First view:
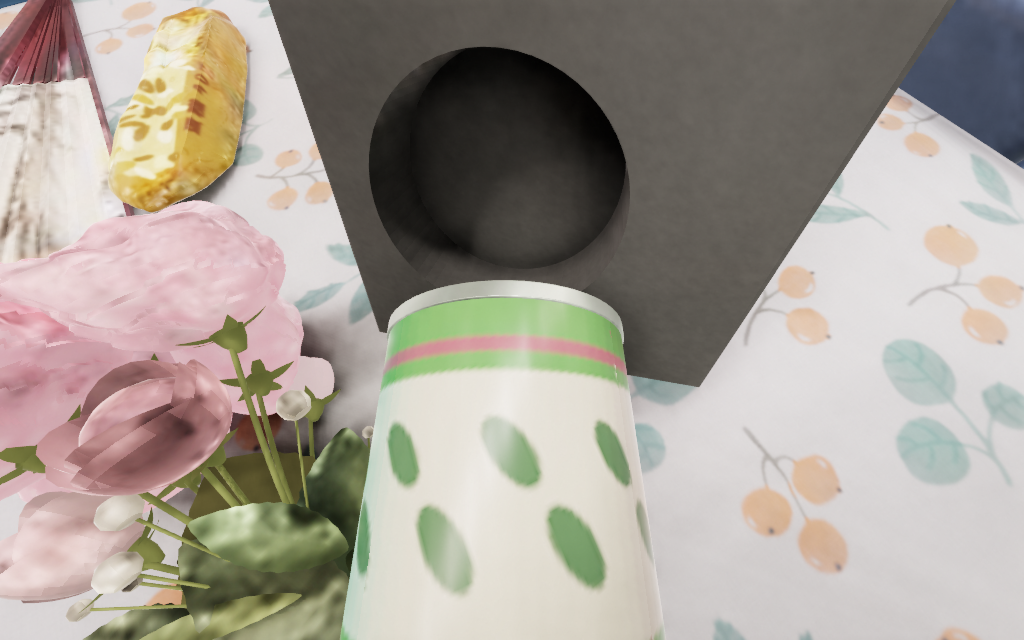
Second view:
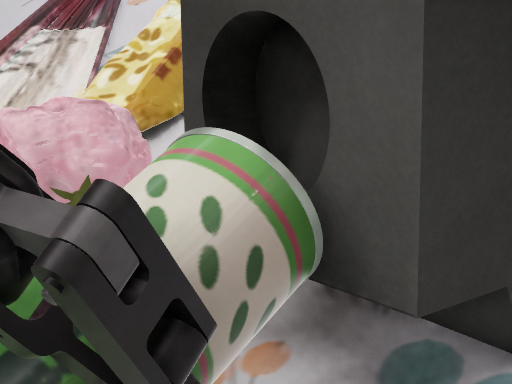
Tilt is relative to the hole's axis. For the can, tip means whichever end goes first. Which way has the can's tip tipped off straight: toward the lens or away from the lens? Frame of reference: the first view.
Toward the lens, by 18°.

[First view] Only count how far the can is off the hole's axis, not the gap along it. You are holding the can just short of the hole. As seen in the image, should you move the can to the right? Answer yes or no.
No

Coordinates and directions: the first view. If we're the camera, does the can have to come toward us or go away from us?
toward us

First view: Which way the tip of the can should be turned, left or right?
It should be turned to the right.

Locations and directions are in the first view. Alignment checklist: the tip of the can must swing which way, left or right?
right

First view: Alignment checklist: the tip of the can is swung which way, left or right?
left
